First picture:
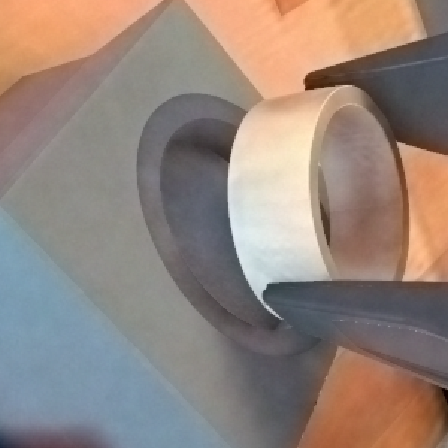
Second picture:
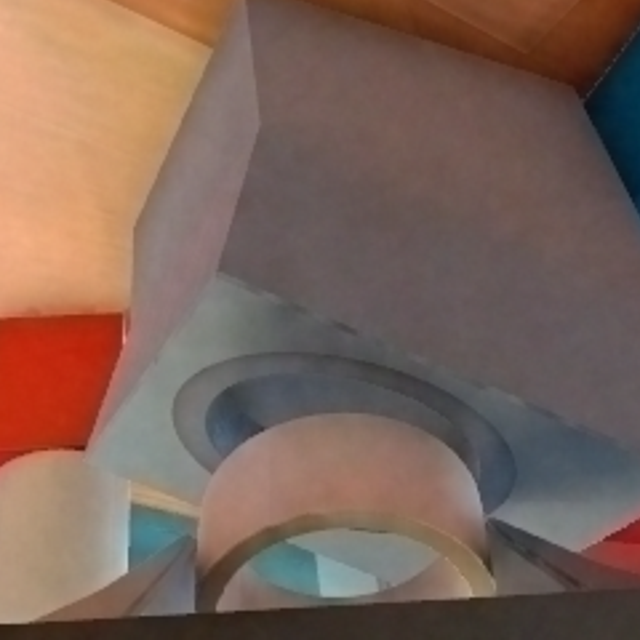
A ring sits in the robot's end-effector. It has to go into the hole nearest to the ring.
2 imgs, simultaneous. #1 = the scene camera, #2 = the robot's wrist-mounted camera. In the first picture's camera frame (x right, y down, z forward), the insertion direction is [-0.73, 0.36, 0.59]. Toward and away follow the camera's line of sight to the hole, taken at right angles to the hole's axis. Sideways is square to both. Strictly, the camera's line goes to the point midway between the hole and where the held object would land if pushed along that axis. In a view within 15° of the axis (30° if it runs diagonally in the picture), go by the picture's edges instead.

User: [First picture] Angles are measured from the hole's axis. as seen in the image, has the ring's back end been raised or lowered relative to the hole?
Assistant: it's been lowered.
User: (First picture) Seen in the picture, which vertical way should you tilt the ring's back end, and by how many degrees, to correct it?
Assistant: Up, 19°
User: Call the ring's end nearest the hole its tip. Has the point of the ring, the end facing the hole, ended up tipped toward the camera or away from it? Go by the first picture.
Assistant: Toward the camera
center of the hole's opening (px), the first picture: (246, 222)
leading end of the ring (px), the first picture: (287, 210)
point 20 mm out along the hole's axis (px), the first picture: (328, 176)
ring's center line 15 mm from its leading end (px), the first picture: (363, 201)
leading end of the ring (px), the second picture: (340, 516)
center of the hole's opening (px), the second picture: (339, 450)
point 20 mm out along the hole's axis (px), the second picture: (315, 596)
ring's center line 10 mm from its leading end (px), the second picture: (344, 583)
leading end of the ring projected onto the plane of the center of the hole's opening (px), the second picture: (350, 450)
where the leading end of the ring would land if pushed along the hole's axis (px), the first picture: (248, 231)
